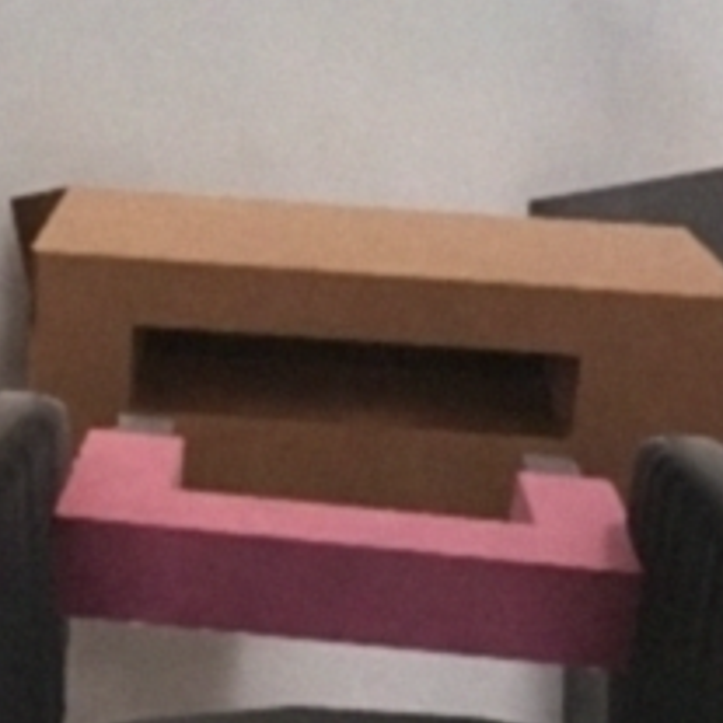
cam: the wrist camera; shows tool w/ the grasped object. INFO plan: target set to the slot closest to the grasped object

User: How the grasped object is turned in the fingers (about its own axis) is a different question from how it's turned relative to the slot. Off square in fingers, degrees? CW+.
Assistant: +2.6°

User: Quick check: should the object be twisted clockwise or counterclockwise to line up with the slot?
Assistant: counterclockwise

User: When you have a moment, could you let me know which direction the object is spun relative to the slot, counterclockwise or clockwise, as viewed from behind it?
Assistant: Clockwise

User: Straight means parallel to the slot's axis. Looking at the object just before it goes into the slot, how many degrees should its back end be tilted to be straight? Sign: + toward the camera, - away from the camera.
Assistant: -1.6°

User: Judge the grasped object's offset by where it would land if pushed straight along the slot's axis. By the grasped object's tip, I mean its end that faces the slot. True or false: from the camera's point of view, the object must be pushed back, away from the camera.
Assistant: False

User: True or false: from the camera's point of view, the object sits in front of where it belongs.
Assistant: False

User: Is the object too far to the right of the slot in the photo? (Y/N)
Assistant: N
